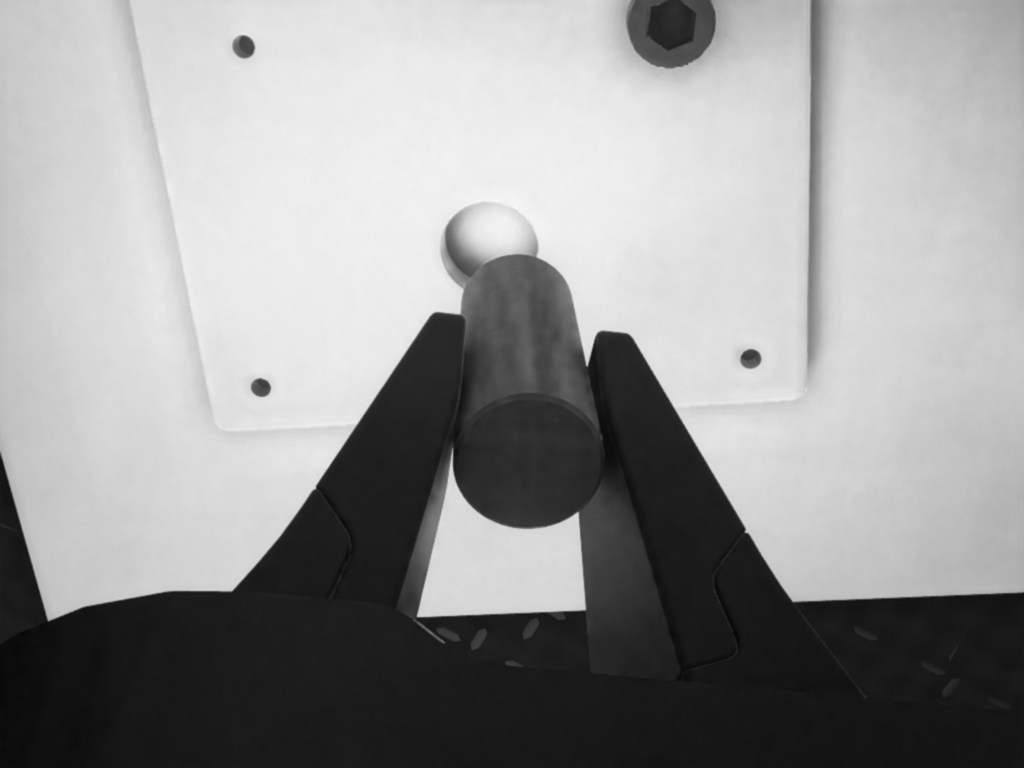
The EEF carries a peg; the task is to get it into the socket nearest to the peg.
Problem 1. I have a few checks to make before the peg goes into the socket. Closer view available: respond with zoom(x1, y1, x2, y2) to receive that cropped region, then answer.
zoom(310, 100, 730, 520)
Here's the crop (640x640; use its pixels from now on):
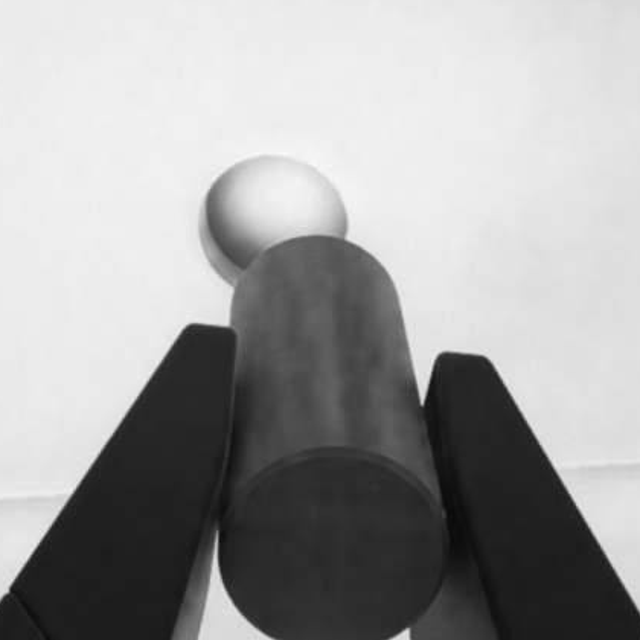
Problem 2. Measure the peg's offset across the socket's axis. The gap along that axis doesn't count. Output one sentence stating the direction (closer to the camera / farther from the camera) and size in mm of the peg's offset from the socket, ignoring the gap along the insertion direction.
The peg is 4.4 mm closer to the camera.
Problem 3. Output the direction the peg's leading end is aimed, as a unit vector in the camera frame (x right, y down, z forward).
[-0.02, -0.40, 0.92]
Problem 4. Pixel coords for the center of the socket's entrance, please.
(273, 227)
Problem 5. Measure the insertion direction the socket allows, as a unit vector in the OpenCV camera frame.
[0.06, -0.39, 0.92]
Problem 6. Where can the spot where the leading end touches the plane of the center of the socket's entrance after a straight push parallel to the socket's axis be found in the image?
(333, 202)
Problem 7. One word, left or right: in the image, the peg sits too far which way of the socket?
right
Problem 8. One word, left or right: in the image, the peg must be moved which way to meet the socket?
left
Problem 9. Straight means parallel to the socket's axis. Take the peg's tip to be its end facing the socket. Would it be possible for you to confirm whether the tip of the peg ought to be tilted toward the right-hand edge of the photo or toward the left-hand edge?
It ought to be tilted toward the right-hand edge.
